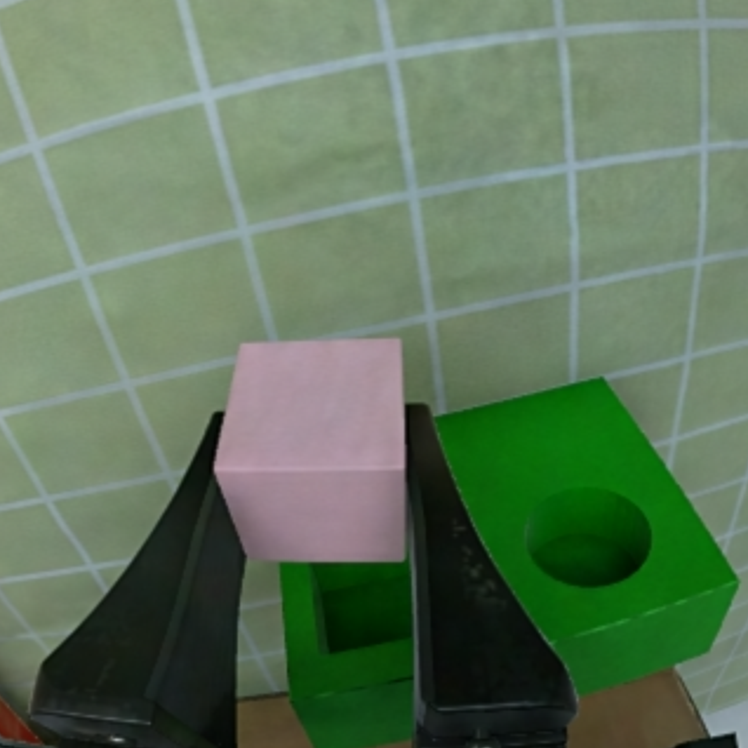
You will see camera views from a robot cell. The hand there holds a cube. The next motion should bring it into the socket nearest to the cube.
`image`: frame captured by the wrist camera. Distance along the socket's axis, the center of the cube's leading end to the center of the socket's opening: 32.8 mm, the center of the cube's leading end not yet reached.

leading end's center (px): (330, 498)
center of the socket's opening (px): (379, 586)
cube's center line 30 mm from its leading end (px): (316, 413)
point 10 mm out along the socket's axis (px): (374, 563)
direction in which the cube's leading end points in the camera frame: [0.11, 0.70, 0.71]
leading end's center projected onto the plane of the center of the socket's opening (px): (352, 581)
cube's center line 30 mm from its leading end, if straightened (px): (303, 398)

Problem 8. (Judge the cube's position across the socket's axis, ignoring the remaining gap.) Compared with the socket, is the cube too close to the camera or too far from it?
Too far

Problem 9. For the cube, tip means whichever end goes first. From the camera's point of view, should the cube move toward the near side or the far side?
Toward the near side.

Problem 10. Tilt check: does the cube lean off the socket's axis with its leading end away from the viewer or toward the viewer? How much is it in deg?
away, 10°

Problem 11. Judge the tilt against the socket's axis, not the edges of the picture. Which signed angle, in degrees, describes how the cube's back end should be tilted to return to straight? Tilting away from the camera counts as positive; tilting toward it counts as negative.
+10°

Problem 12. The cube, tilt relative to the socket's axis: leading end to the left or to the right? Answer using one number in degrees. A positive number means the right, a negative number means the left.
-3

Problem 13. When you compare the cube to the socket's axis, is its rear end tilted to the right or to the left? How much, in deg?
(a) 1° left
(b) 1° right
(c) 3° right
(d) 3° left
c

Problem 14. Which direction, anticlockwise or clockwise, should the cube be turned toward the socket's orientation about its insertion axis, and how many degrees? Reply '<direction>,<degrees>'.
anticlockwise,11

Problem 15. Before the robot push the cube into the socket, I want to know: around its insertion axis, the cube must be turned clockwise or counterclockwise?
Counterclockwise

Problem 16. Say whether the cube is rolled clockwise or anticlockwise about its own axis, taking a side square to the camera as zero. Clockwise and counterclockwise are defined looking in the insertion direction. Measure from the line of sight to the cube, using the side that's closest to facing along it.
clockwise
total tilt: 11°
